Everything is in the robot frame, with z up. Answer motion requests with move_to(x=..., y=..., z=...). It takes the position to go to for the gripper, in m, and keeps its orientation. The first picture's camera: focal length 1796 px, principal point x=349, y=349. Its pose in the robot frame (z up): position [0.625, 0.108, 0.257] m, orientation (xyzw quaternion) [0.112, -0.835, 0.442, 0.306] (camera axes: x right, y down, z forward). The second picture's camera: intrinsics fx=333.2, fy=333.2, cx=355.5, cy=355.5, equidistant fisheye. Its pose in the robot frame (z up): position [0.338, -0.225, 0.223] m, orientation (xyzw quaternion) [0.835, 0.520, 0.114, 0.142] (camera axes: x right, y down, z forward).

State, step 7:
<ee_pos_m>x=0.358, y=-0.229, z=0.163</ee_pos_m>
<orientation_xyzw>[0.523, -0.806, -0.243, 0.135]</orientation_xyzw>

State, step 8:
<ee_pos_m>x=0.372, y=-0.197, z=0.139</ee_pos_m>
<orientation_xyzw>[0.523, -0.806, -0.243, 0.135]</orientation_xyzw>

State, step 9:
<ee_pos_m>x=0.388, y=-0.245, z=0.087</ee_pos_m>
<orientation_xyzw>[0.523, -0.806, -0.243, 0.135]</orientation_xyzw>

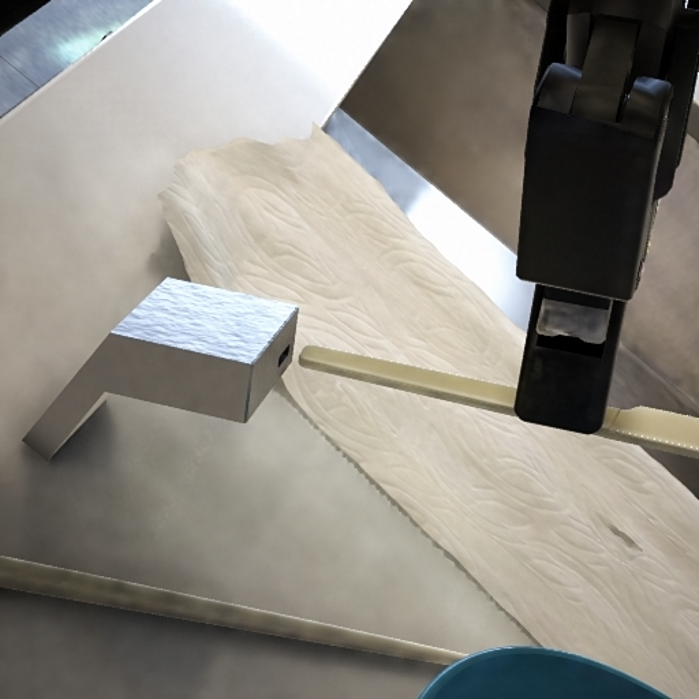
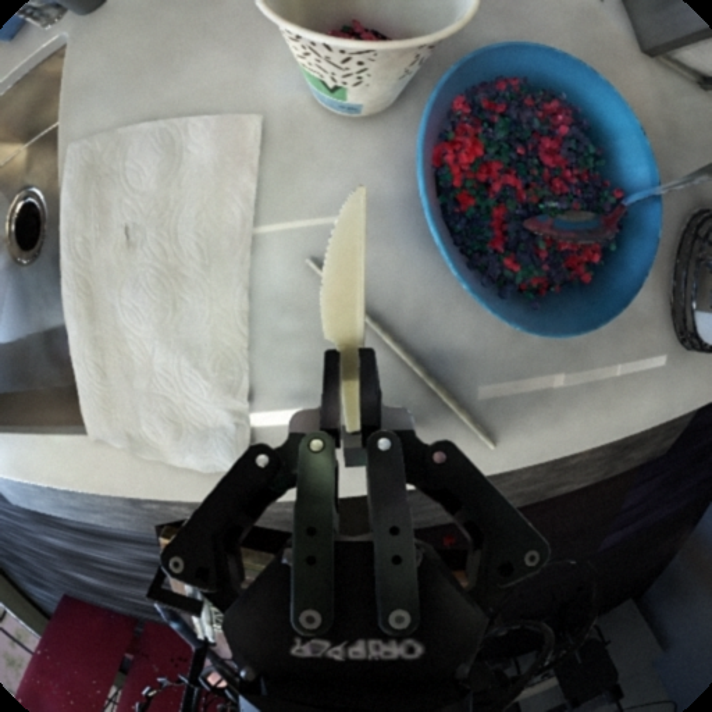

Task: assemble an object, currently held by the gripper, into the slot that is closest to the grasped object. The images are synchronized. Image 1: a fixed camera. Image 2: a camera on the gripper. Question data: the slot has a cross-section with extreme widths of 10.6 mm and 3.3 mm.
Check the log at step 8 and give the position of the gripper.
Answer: x=0.372, y=-0.197, z=0.139
